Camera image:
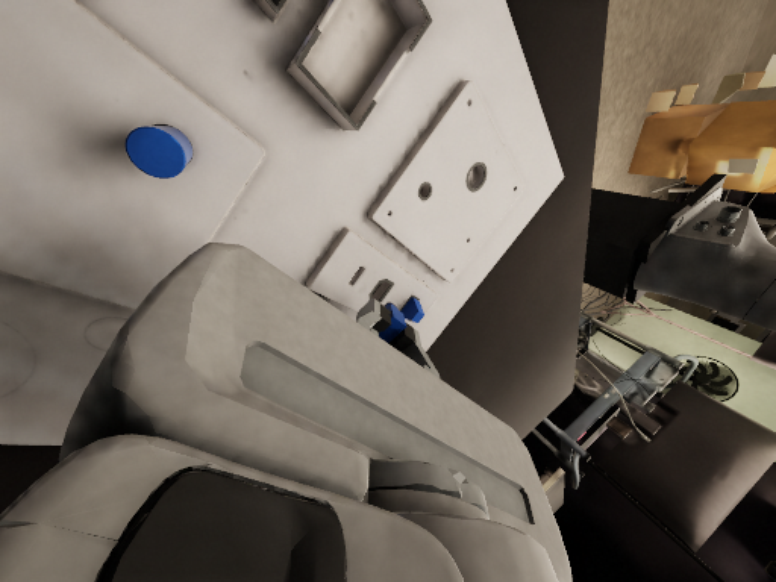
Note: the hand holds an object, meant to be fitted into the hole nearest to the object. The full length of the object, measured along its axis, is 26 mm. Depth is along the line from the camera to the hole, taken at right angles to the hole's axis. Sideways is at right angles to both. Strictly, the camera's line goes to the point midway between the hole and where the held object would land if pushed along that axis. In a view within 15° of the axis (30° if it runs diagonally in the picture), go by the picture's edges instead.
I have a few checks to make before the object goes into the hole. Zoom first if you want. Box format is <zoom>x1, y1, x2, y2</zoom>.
<zoom>290, 220, 450, 380</zoom>
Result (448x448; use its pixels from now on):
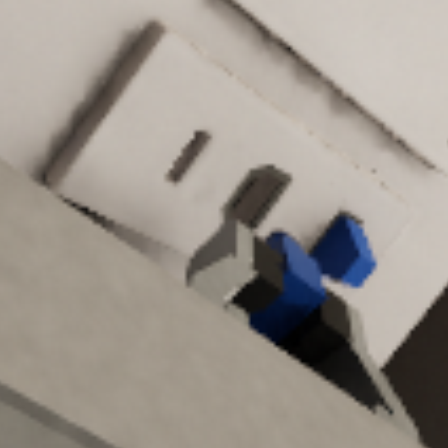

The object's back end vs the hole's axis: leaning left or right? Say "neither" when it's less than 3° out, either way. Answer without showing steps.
Left

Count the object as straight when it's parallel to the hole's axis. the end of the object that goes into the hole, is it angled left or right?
right

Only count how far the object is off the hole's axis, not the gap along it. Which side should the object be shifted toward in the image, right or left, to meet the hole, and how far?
Right, 7.8 mm

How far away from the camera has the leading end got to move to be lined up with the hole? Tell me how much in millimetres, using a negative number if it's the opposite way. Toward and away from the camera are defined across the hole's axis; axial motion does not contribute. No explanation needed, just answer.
5.4

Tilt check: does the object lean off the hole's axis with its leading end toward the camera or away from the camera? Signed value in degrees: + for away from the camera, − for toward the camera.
17

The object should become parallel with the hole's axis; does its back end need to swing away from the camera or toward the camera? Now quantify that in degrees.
Away, 17°

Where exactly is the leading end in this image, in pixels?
(267, 255)

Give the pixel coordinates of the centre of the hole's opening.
(253, 199)

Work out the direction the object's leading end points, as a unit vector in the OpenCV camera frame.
[-0.09, -0.45, 0.89]

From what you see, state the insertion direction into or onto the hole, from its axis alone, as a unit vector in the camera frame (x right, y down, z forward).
[-0.48, -0.46, 0.75]

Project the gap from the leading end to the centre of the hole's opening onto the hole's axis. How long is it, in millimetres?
26.3 mm

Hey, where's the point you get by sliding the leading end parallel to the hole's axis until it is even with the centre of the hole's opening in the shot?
(224, 207)
